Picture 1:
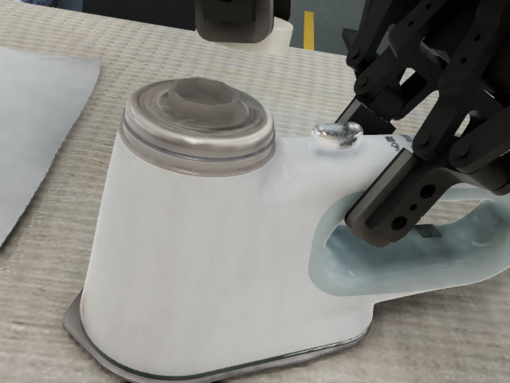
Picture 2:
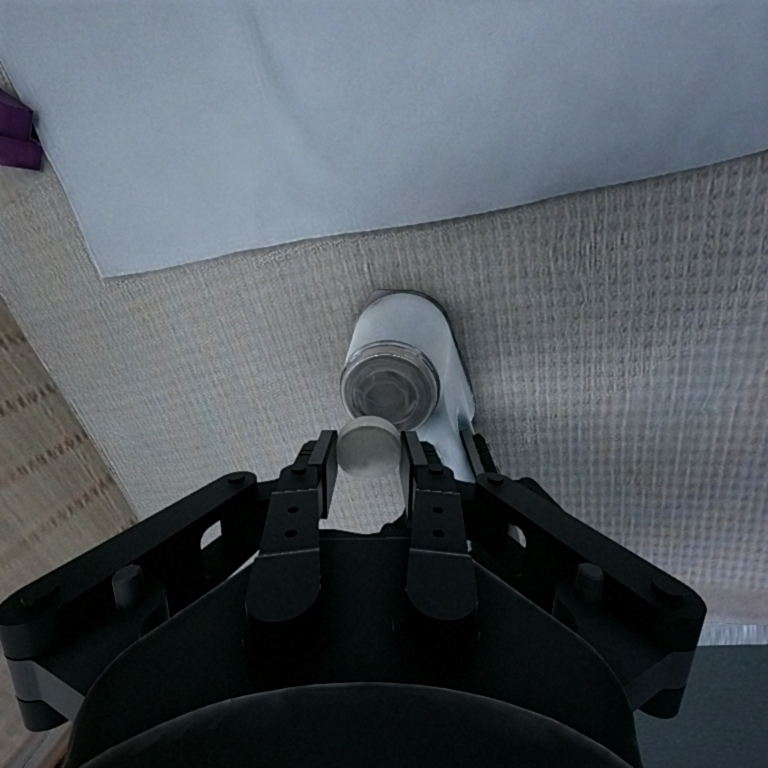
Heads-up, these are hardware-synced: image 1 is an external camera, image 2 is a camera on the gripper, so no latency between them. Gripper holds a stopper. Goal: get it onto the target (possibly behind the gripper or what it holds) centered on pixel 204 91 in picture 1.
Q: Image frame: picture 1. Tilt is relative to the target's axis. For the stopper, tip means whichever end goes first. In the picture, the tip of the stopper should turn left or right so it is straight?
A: right
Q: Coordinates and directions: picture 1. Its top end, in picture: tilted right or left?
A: right
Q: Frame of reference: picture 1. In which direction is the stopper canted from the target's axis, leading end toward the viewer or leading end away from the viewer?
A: toward
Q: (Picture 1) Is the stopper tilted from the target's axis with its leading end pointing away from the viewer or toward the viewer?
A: toward
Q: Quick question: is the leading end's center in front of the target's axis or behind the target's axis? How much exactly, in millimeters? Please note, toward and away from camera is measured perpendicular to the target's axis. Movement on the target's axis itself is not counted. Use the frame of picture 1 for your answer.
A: 6.9 mm in front
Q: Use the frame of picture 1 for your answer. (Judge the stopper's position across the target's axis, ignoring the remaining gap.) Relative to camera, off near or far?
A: Near
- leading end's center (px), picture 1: [241, 40]
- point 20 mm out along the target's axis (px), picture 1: [212, 36]
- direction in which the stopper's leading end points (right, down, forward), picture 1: [-0.21, 0.90, 0.37]
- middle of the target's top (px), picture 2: [385, 402]
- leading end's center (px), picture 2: [368, 443]
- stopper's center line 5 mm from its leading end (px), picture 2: [368, 450]
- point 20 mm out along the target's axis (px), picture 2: [379, 421]
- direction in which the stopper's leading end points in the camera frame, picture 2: [-0.03, -0.42, 0.91]
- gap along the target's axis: 22.5 mm
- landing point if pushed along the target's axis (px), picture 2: [376, 419]
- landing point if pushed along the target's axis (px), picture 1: [231, 104]
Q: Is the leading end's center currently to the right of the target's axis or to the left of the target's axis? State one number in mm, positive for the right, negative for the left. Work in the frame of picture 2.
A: -1.7
